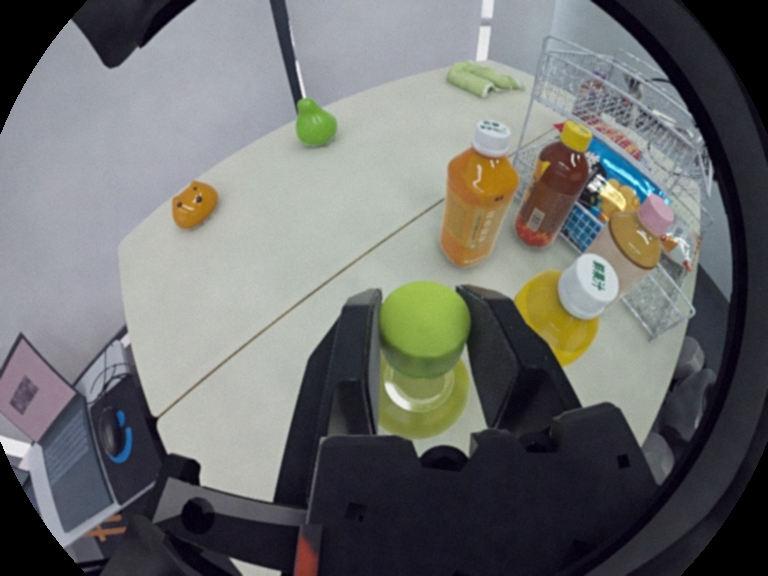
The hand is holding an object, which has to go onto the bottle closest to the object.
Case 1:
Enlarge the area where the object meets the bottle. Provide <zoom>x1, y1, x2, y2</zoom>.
<zoom>350, 280, 500, 430</zoom>
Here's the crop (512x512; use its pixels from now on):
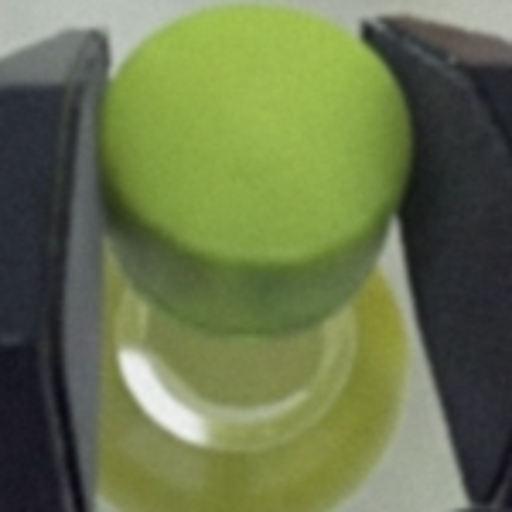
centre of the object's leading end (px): [245, 215]
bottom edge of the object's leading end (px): [254, 345]
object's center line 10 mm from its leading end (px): [251, 165]
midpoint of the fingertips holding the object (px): [235, 28]
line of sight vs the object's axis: 28 degrees
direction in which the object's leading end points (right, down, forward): [0.06, 0.63, 0.77]
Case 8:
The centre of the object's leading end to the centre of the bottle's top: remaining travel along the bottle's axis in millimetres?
Unclear from nearly end-on: about 9 to 22 mm. A look from the side would help.
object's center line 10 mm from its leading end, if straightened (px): [252, 183]
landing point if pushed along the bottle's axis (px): [239, 248]
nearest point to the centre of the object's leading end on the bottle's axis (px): [252, 278]
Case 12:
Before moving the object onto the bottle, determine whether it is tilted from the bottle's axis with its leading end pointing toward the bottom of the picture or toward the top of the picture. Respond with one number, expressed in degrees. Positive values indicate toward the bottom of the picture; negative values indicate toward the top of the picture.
11
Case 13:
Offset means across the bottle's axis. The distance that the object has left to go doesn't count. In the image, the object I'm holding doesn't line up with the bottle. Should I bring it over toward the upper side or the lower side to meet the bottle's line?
lower
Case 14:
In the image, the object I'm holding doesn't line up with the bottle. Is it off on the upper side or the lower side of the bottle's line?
upper
